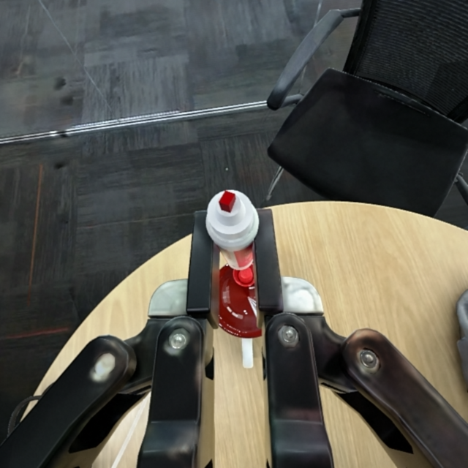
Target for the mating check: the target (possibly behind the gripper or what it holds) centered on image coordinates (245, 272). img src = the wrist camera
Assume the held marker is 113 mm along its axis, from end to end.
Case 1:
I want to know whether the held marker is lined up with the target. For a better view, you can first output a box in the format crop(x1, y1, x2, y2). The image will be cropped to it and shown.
crop(190, 210, 290, 310)
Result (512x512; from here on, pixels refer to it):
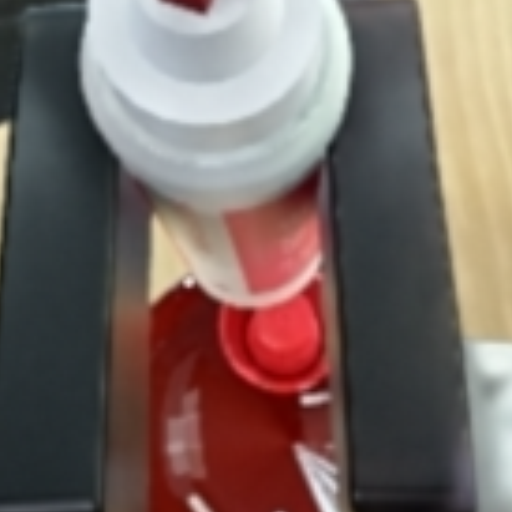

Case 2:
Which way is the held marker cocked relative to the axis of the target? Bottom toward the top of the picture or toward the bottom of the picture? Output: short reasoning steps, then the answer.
Bottom at [253, 235]
50 mm back along its center line: [238, 166]
If it were straight, that would be at [238, 109]
The difference has a component of 55.9 px toward the bottom of the picture
At about 10.51 px/mm, that's 55.9 / 10.51 = 5.3 mm
Its top leans asin(5.3 / 50) = 6° that way, so its bottom points toward the top of the picture
So: Up

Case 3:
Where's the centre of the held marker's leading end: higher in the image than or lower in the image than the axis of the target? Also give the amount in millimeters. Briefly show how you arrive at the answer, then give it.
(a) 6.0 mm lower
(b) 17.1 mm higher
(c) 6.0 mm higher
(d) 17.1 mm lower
Bottom at [253, 235], target at [282, 319]
Gap along the axis ≈ 27.3 mm
Pushed straight on, it lands at [258, 277]
Its miss has a component of 41.3 px toward the top of the picture
Scale that way ≈ 6.85 px/mm
Offset = 41.3 / 6.85 = 6.0 mm
So: c

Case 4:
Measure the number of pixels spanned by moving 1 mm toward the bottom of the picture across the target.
6.9

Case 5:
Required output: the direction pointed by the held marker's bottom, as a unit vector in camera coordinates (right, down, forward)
[0.05, 0.20, 0.98]

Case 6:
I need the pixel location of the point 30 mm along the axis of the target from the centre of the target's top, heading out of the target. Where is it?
[281, 277]

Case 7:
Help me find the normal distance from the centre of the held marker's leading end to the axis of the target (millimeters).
7.0
